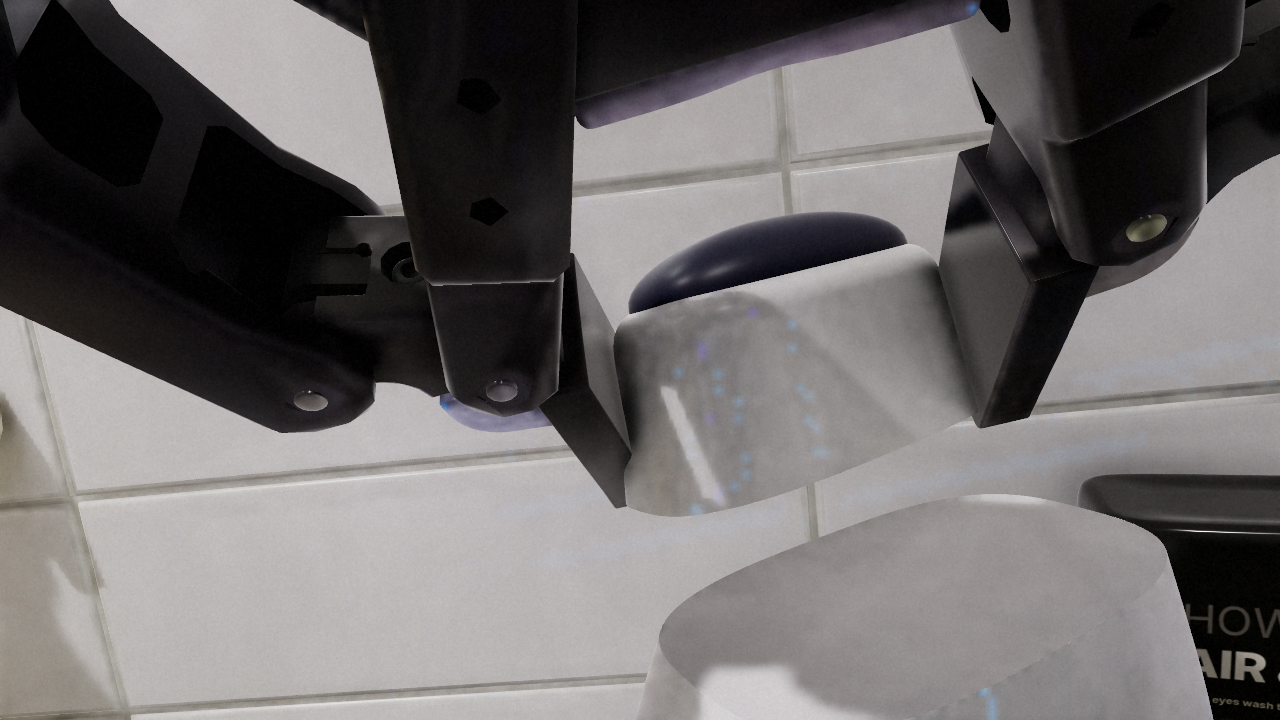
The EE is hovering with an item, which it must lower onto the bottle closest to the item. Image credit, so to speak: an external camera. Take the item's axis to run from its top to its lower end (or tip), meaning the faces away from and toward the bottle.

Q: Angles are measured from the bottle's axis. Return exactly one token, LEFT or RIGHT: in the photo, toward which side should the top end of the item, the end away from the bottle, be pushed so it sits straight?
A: RIGHT

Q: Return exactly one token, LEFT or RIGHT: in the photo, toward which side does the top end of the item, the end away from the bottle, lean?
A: LEFT

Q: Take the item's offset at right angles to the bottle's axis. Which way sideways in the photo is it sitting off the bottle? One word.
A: left

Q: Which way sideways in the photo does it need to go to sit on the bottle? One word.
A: right

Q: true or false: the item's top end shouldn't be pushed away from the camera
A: true

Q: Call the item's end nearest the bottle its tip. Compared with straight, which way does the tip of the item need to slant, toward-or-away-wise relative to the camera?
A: Away from the camera

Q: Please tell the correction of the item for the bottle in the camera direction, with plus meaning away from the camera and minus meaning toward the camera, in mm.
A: -29.4 mm

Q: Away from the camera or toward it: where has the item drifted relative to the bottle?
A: Away from it
